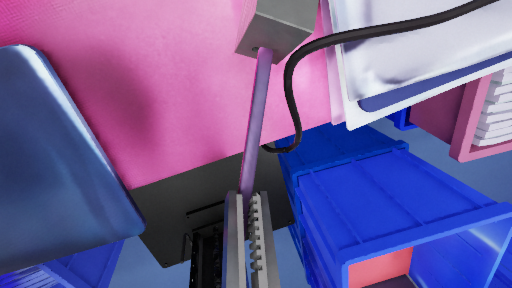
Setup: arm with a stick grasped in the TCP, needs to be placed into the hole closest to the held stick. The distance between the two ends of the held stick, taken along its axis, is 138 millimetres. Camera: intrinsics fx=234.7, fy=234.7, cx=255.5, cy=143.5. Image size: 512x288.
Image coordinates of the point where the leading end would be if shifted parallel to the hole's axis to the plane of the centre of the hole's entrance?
x=266, y=44
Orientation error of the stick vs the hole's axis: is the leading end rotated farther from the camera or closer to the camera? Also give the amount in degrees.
Closer, 12°
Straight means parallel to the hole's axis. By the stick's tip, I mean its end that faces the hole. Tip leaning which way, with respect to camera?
Toward the camera.
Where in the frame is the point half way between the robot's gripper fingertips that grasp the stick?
x=245, y=197
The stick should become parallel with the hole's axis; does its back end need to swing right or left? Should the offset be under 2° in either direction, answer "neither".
neither
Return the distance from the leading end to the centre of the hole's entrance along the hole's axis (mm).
2 mm
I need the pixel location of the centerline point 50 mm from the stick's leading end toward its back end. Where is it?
x=251, y=151
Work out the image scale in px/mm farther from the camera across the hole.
0.9
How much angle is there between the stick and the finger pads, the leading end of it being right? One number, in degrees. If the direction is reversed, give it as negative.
1
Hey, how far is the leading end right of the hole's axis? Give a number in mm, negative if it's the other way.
3
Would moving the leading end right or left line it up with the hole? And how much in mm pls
Left, 3 mm
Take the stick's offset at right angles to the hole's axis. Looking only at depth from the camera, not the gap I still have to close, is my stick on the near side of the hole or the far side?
It's on the near side.
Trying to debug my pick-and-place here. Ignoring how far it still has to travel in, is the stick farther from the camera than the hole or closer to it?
Closer
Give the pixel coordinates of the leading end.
x=266, y=48
